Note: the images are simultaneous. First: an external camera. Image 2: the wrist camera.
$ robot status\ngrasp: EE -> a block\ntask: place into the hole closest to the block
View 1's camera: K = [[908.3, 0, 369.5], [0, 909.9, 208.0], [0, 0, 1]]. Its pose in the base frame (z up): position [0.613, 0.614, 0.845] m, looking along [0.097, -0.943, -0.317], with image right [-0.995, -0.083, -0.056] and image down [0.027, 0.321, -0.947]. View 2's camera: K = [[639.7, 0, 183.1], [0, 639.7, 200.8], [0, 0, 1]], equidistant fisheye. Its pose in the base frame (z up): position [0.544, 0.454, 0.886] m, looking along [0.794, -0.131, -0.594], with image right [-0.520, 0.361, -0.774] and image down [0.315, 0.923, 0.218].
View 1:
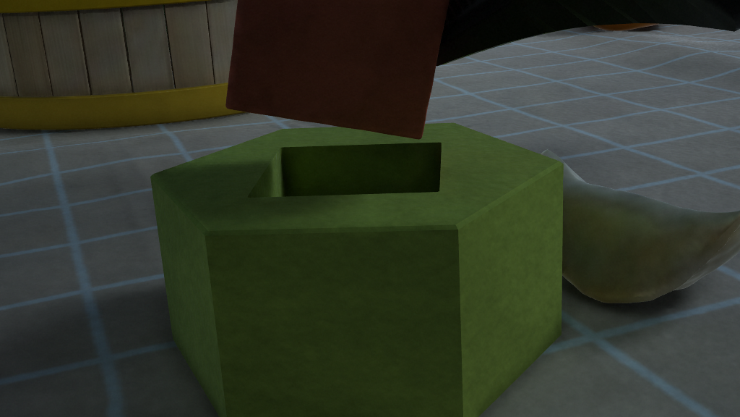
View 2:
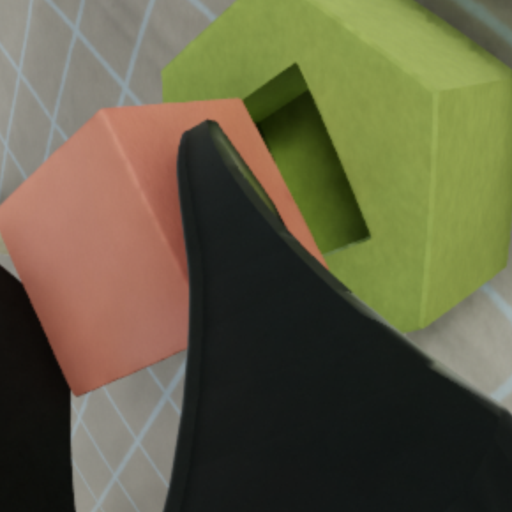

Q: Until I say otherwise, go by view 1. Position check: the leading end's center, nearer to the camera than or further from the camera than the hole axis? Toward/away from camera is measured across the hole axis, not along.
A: Nearer
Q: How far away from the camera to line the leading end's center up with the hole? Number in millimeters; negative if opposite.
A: 3.9
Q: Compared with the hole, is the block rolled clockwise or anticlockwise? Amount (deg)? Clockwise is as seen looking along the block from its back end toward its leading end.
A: Anticlockwise, 5°
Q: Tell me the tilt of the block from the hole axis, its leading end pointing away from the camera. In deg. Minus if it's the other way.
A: 3
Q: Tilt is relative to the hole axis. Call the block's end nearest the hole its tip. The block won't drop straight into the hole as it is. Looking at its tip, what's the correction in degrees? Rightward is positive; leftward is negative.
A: +13°
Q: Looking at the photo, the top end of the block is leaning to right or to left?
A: right
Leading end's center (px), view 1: [327, 101]
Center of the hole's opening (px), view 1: [352, 167]
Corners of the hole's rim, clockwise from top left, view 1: [280, 147], [441, 141], [439, 192], [246, 197]
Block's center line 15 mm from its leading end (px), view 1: [339, 23]
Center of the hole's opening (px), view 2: [274, 180]
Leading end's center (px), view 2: [219, 223]
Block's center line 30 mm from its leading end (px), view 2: [105, 260]
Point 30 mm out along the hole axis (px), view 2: [154, 215]
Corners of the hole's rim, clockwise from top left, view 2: [194, 134], [296, 60], [372, 239], [253, 283]
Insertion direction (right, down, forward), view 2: [0.77, -0.22, 0.59]
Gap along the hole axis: 14.5 mm
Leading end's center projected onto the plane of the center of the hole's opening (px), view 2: [272, 206]
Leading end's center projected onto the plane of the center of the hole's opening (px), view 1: [333, 174]
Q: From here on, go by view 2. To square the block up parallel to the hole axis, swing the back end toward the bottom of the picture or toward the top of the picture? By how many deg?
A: 0°
